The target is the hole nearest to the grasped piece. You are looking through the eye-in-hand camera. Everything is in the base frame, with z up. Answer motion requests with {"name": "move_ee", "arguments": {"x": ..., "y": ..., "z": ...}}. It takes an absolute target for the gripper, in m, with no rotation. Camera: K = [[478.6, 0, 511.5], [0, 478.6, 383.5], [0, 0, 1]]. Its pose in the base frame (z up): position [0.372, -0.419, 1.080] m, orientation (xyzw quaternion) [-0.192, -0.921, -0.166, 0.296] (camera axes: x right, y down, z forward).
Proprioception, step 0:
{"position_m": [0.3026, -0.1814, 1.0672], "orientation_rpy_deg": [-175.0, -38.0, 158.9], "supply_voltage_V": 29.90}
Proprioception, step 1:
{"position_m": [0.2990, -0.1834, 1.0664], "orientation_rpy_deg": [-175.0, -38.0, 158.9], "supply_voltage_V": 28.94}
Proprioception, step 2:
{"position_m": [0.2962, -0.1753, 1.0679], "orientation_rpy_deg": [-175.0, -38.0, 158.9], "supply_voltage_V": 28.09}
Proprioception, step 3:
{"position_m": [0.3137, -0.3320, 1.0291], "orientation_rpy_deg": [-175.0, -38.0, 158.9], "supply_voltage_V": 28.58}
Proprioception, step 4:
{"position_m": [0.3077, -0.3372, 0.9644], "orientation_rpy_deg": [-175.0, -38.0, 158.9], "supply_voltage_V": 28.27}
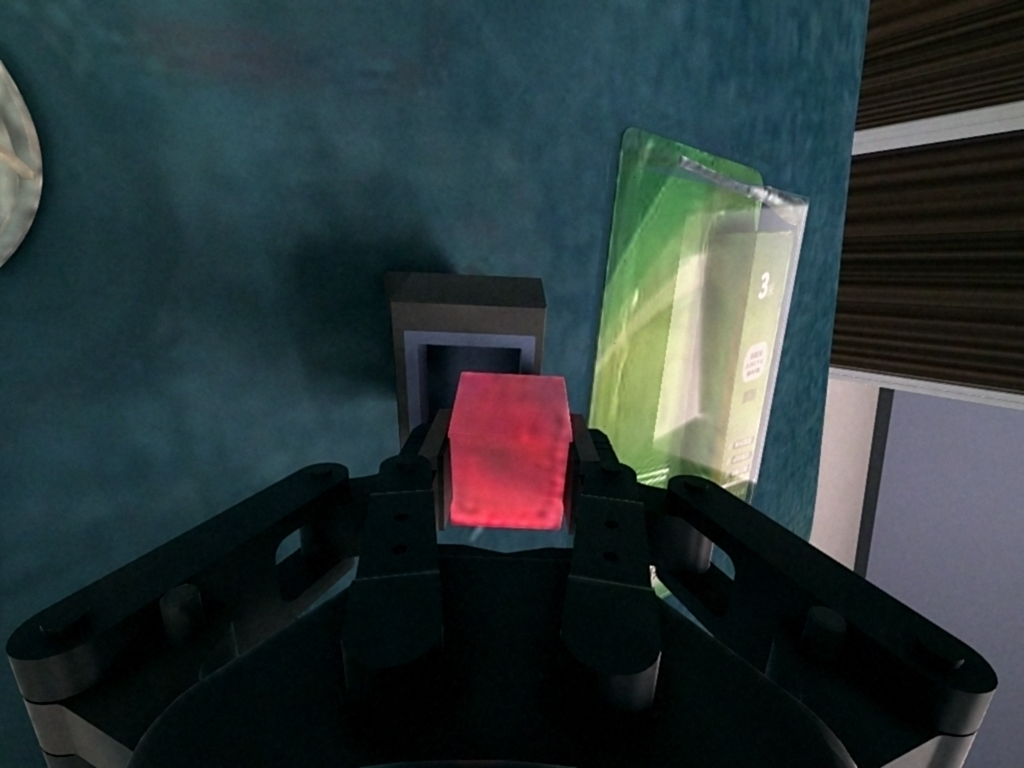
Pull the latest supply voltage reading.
28.27 V
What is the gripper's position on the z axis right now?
0.9644
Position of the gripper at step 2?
[0.2962, -0.1753, 1.0679]
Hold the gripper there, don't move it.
{"name": "move_ee", "arguments": {"x": 0.3077, "y": -0.3372, "z": 0.9644}}
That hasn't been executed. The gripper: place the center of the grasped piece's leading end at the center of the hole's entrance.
{"name": "move_ee", "arguments": {"x": 0.3141, "y": -0.3471, "z": 0.9523}}
